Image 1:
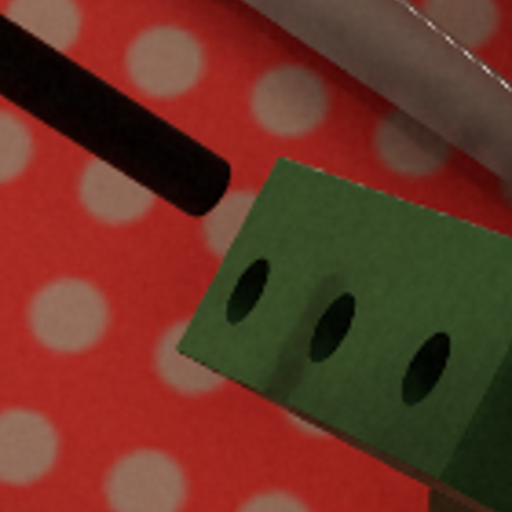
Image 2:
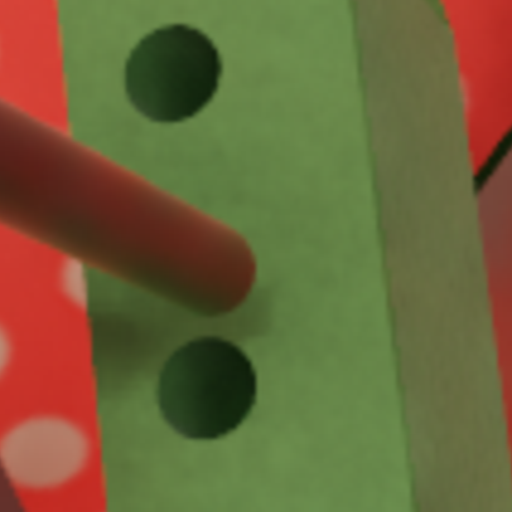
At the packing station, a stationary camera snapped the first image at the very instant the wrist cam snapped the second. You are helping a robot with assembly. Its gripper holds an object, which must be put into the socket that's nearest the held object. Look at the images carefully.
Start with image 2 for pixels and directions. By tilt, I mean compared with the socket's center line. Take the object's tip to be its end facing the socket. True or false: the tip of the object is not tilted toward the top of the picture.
False

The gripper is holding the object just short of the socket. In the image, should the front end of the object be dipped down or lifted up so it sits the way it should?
down

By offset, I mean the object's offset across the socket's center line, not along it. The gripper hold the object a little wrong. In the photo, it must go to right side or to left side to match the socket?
Left side

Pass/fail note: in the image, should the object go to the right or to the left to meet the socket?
To the left

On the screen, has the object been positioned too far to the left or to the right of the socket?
It has been positioned too far to the right.

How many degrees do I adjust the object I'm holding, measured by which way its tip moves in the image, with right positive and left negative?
3.4°

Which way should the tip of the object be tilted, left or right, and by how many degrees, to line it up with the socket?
Right, 3.4 degrees

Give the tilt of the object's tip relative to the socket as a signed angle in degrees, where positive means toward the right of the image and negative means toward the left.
-3.4°

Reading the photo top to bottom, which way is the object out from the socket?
Toward the top

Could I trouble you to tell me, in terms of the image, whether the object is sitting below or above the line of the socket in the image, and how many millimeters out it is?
Above, 3 mm

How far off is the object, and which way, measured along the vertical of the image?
3 mm toward the top
